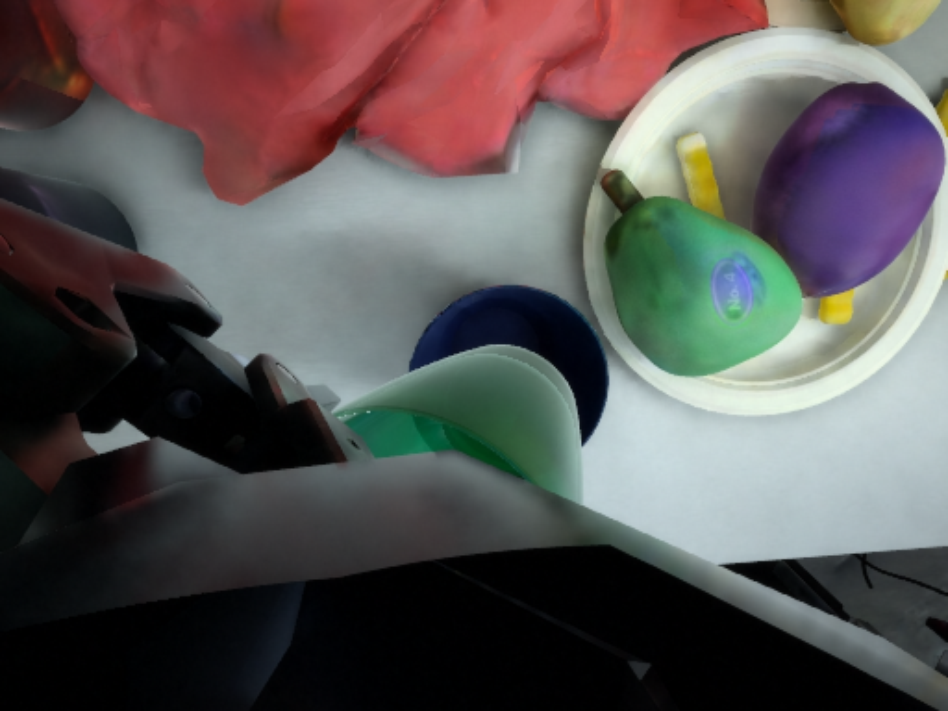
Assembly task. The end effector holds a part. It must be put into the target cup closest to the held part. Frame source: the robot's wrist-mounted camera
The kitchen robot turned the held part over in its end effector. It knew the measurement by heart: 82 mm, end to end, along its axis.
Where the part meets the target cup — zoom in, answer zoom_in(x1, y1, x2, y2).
zoom_in(310, 140, 680, 510)
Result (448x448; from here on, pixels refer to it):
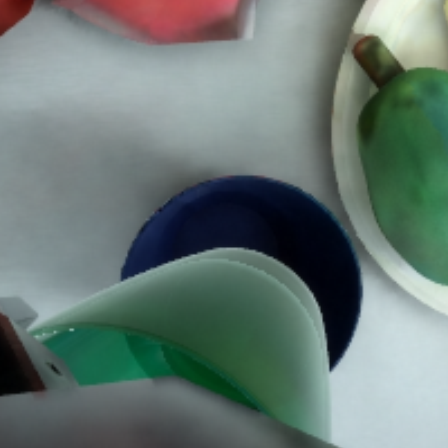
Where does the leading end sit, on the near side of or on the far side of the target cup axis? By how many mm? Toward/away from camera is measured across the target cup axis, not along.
3.4 mm to the far side
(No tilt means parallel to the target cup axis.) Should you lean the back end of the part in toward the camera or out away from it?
toward
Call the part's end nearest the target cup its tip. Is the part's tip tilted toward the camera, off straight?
Yes.
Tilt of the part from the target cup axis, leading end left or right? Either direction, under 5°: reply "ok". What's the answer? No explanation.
Right
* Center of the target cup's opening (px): (241, 298)
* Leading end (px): (239, 327)
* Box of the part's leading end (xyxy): [159, 246, 324, 401]
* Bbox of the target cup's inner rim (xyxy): [123, 180, 358, 409]
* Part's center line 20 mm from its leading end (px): (220, 359)
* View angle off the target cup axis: 15°
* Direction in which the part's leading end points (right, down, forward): [0.31, -0.36, 0.88]
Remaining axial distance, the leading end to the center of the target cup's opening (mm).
Can't tell exactly at this size: probably 9 to 32 mm. A closer look would settle it.
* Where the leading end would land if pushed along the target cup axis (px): (234, 312)
